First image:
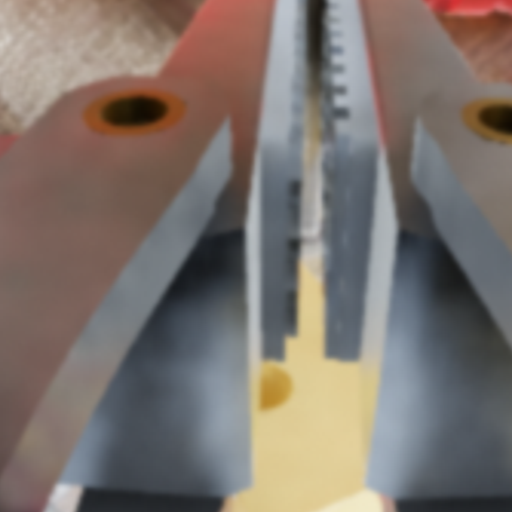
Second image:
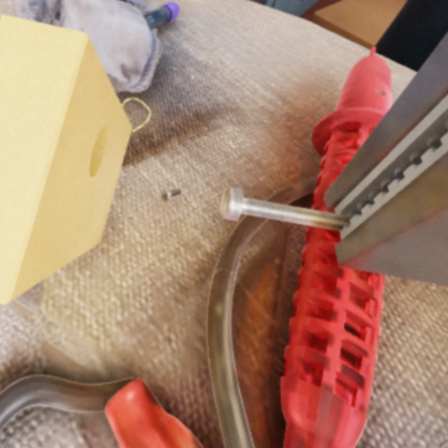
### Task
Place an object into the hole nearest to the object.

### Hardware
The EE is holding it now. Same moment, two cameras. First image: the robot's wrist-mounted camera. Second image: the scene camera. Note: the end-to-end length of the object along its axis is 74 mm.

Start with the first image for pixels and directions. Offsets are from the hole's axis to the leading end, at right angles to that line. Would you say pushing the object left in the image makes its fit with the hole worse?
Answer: No
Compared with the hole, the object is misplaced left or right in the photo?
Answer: Right
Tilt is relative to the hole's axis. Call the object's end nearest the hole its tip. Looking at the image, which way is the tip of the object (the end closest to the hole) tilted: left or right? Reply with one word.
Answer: right
